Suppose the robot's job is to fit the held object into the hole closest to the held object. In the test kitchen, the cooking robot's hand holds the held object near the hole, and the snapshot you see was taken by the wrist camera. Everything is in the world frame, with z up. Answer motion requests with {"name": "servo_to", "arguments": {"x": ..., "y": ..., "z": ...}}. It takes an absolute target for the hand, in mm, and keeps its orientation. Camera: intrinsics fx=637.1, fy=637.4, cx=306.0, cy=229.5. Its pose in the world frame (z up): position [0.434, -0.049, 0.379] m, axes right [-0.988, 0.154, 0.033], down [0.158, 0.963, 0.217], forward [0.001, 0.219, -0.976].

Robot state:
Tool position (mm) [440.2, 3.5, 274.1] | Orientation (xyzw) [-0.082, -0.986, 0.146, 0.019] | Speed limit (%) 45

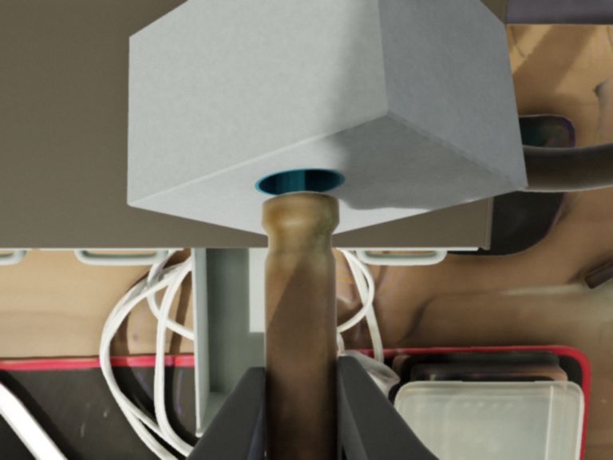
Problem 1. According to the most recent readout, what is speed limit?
45%

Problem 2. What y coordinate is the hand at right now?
3.5 mm

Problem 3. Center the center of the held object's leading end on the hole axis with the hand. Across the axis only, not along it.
{"name": "servo_to", "arguments": {"x": 440.2, "y": 4.8, "z": 271.5}}
